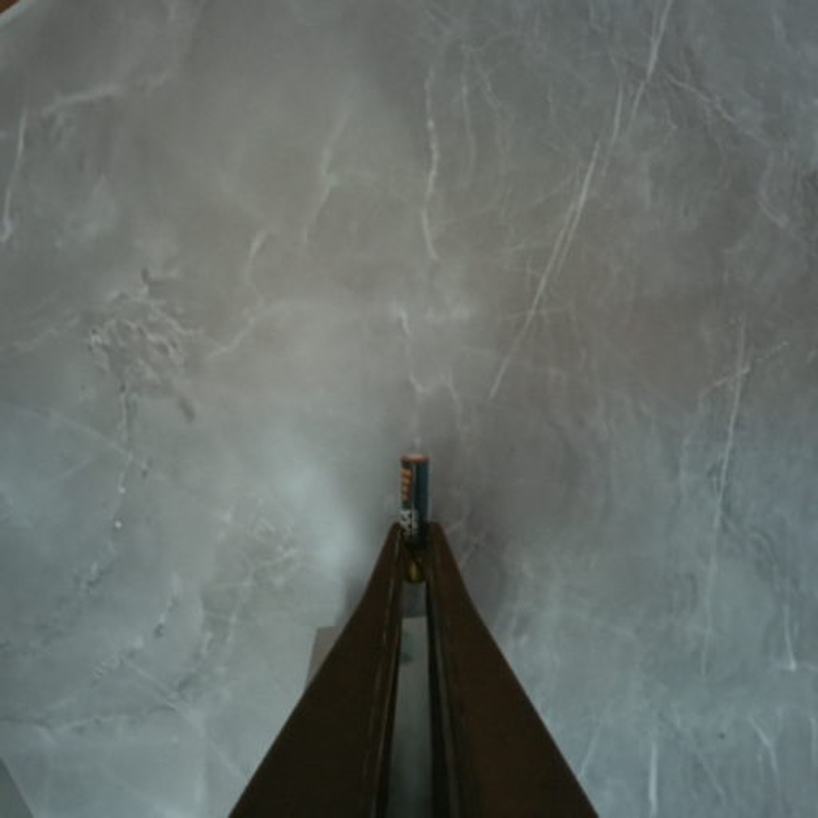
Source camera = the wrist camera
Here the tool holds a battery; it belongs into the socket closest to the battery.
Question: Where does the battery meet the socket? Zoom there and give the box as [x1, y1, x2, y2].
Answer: [250, 430, 510, 690]
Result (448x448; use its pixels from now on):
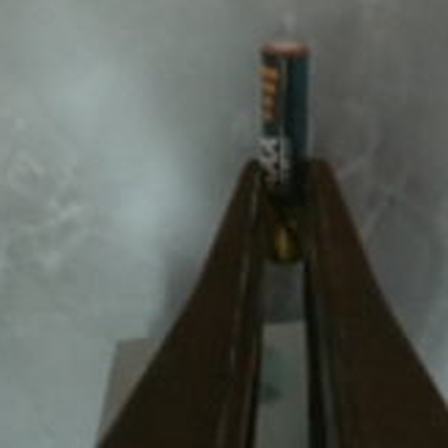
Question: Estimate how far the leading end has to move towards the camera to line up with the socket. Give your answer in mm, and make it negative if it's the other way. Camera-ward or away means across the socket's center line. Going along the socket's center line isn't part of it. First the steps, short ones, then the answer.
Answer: Leading end at (285, 252), socket at (261, 372)
Gap along the axis ≈ 27.0 mm
Pushed straight in, it lands at (282, 344)
Its miss has a component of 27.9 px further from the camera
Scale that way ≈ 5.19 px/mm
Offset = 27.9 / 5.19 = 5.4 mm
Final answer: 5.4
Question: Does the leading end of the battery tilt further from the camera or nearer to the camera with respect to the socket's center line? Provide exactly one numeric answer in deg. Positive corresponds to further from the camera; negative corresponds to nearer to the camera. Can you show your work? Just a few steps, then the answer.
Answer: If it were straight, the battery would be seen about 40° from end-on
It's seen about 50° from end-on
Its back end leans 50 - 40 = 10° further from the camera, so its leading end points nearer to the camera
Final answer: -10
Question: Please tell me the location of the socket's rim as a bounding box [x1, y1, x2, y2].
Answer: [235, 343, 287, 403]
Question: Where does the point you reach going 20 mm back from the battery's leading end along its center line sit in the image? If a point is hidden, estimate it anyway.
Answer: (285, 162)
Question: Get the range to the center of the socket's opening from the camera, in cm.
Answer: 12.9 cm
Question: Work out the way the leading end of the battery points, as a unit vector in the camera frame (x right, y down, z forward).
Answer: [0.00, 0.99, 0.13]
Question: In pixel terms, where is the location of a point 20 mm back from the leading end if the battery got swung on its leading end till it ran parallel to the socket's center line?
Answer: (287, 173)
